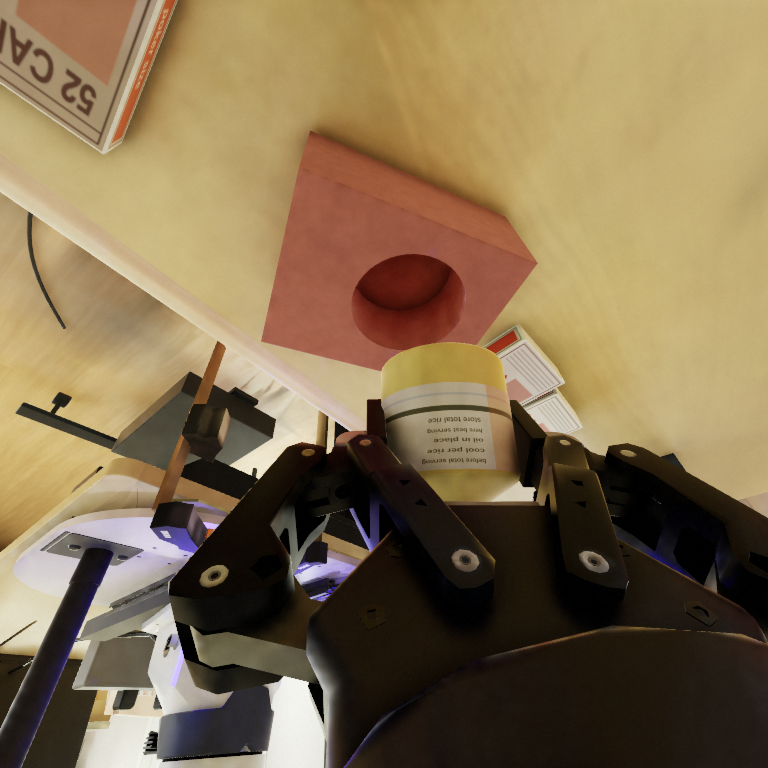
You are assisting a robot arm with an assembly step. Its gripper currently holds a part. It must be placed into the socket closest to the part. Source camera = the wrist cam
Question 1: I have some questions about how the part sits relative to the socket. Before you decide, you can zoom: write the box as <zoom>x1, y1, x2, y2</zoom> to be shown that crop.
<zoom>120, 250, 550, 680</zoom>
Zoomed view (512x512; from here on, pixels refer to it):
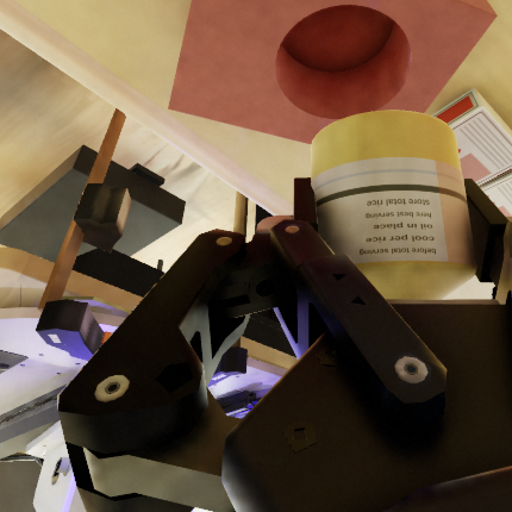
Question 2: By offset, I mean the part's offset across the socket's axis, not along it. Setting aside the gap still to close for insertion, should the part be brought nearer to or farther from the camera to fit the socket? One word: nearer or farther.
nearer
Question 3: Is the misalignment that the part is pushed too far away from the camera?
Yes
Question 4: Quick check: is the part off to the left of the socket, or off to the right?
It's off to the right.
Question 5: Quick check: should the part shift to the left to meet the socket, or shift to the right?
It should shift to the left.
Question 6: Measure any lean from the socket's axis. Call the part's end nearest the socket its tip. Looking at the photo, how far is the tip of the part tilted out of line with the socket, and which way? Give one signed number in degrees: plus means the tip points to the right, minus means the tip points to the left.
7°
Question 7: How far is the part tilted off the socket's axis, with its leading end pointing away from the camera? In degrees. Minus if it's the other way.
-20
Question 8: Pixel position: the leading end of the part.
(381, 140)
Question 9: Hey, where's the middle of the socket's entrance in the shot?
(343, 68)
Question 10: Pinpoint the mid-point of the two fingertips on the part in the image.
(380, 198)
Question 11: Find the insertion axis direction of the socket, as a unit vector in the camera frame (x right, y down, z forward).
[-0.06, -0.72, 0.69]
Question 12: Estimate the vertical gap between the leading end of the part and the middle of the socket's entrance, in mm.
35.5
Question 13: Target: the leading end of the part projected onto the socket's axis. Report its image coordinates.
(353, 124)
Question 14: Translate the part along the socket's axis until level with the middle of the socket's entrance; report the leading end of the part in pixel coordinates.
(368, 84)
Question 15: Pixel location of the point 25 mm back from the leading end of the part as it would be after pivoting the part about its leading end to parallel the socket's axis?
(393, 189)
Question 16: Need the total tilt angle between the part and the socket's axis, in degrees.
21
